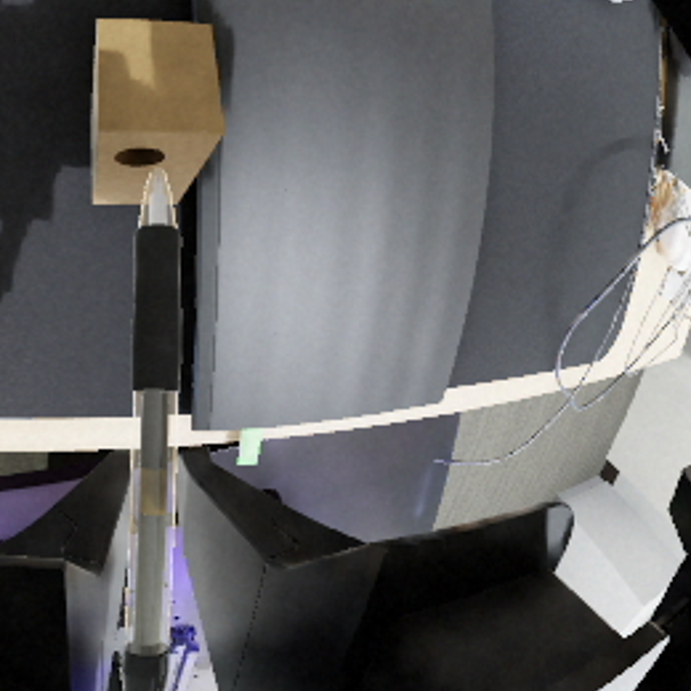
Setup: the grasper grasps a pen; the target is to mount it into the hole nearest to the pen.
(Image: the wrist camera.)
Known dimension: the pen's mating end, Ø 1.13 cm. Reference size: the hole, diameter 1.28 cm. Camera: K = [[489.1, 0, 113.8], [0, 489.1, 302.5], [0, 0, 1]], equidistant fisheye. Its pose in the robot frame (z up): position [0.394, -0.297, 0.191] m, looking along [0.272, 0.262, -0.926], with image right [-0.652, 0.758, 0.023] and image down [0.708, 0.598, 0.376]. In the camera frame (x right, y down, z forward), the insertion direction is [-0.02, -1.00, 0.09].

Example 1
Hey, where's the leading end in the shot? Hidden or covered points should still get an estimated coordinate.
(157, 171)

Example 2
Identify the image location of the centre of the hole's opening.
(139, 157)

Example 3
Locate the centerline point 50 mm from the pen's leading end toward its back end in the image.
(156, 369)

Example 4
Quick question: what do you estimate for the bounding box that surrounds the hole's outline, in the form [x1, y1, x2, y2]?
[114, 147, 165, 166]

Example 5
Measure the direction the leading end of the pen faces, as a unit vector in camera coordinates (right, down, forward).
[0.03, -0.97, 0.25]

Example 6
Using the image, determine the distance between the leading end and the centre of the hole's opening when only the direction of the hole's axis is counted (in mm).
3.1 mm

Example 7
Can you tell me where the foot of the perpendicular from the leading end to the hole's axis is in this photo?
(140, 168)

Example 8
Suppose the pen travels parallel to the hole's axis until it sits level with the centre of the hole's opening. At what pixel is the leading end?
(156, 160)

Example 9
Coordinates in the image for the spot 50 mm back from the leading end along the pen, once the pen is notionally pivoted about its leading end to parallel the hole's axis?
(165, 370)

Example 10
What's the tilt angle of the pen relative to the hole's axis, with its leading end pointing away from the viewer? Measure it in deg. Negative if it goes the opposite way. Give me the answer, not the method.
9.9

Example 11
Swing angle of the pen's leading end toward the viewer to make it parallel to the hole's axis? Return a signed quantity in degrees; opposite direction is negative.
9.9

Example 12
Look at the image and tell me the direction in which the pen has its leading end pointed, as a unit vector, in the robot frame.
[-0.64, -0.49, -0.60]

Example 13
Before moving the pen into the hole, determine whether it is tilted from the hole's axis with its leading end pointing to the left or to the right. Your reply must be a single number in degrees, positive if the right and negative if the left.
2.4

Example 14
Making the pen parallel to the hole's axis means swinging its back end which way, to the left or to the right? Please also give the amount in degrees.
Right, 2.4°

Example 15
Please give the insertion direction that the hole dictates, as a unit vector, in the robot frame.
[-0.66, -0.59, -0.46]

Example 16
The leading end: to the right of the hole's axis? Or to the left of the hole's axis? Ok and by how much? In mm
Right, 4.4 mm

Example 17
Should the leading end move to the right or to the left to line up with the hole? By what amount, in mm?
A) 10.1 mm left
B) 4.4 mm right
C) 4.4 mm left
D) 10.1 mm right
C
